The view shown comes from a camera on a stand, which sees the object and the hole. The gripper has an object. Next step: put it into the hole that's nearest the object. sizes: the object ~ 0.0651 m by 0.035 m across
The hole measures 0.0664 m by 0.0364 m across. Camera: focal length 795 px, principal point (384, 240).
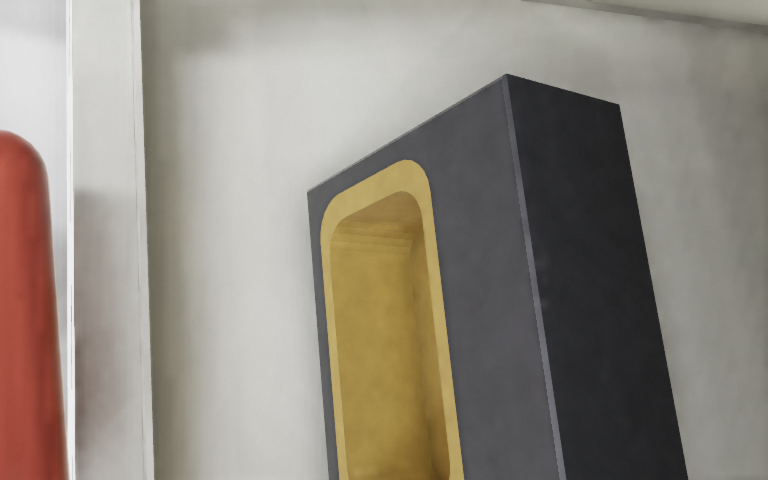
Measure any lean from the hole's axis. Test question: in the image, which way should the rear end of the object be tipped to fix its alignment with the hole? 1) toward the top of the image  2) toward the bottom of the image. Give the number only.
1
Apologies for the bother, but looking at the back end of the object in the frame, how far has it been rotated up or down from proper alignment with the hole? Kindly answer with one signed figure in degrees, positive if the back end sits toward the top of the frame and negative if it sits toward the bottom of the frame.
-4°
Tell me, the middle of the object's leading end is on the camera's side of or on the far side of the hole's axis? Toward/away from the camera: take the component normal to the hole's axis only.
Camera's side
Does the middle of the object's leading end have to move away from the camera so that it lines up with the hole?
Yes
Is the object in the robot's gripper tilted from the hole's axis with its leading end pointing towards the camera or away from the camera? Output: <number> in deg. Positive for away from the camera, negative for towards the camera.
1
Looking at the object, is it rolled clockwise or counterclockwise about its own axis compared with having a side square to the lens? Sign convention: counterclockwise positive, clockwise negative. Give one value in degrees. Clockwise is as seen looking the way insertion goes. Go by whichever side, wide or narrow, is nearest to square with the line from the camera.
8
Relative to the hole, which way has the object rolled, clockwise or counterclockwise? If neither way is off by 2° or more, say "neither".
neither
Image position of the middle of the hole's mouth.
(382, 348)
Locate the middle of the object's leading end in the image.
(41, 344)
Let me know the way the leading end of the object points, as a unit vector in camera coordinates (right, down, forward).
[0.79, 0.01, 0.61]
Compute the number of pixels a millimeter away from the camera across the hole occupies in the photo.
2.7
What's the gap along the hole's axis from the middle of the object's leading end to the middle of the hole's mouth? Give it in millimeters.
73 mm
